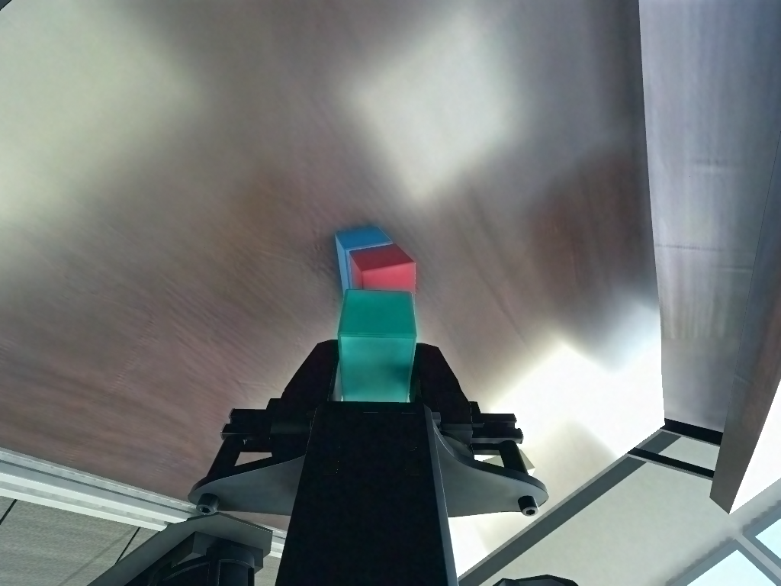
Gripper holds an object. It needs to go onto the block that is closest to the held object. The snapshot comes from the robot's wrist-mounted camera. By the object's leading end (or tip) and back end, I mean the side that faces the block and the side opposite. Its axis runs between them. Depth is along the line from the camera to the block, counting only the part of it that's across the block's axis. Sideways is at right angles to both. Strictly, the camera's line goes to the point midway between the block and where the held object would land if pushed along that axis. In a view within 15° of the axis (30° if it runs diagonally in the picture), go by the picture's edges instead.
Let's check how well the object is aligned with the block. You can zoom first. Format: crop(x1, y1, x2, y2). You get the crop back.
crop(270, 220, 510, 460)
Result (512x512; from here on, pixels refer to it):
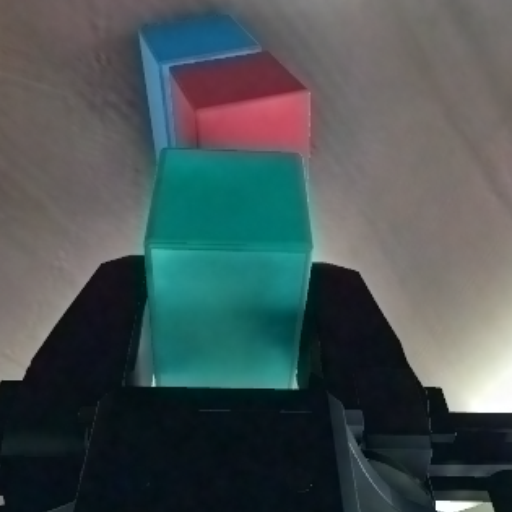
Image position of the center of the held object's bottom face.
(228, 248)
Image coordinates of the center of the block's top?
(258, 205)
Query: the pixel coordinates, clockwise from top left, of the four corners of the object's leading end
(159, 144), (303, 148), (283, 330), (169, 327)
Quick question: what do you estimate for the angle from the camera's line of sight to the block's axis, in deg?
39°
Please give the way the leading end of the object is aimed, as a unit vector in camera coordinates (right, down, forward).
[-0.01, -0.63, 0.78]
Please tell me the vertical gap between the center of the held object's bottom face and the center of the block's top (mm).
14.6 mm
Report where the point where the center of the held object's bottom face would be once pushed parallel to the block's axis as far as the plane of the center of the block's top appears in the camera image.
(211, 214)
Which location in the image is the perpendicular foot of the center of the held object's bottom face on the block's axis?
(279, 238)
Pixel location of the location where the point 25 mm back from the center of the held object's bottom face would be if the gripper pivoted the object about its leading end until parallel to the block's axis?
(266, 320)
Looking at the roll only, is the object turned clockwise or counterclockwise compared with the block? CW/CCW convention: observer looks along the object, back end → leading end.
clockwise
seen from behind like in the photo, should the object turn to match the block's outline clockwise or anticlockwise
anticlockwise
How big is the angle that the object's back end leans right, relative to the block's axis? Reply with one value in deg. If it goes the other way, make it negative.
-21
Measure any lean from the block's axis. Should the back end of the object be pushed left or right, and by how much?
Right, 21°
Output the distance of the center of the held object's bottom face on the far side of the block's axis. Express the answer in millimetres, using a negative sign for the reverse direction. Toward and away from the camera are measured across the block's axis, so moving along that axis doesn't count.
-5.2
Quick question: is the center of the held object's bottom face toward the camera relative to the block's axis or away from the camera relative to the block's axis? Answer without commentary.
toward
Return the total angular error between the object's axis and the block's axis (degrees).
21°
